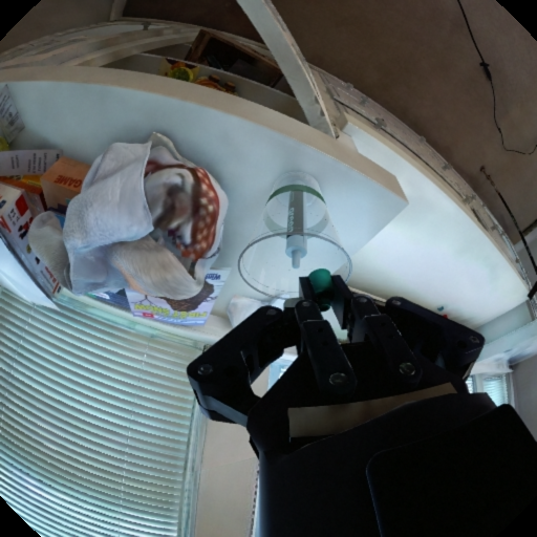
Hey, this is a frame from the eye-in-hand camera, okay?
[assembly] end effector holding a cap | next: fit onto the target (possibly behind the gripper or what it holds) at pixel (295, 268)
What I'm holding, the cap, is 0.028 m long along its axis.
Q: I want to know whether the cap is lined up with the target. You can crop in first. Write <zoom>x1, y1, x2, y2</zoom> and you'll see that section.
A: <zoom>270, 220, 380, 330</zoom>
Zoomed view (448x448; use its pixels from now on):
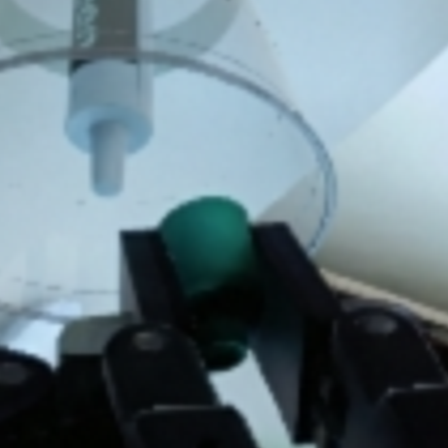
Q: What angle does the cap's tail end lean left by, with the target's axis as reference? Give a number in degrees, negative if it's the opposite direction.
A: -4
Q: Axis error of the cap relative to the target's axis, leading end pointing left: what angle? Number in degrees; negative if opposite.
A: +4
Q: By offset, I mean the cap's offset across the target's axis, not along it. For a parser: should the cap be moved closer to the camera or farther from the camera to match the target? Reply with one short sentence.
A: It should be moved farther from the camera.
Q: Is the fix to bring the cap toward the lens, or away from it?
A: Away from the lens, 7.9 mm.
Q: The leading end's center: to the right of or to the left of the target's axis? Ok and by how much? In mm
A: right, 17.6 mm
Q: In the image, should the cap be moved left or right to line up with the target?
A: Left
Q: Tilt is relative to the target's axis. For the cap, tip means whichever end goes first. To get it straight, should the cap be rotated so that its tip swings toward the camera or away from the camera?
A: Toward the camera
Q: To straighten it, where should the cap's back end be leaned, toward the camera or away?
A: It should be leaned away from the camera.
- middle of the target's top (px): [106, 194]
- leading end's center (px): [201, 227]
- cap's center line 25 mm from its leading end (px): [217, 345]
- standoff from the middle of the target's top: 13.0 mm
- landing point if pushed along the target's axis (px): [199, 169]
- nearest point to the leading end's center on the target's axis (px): [105, 251]
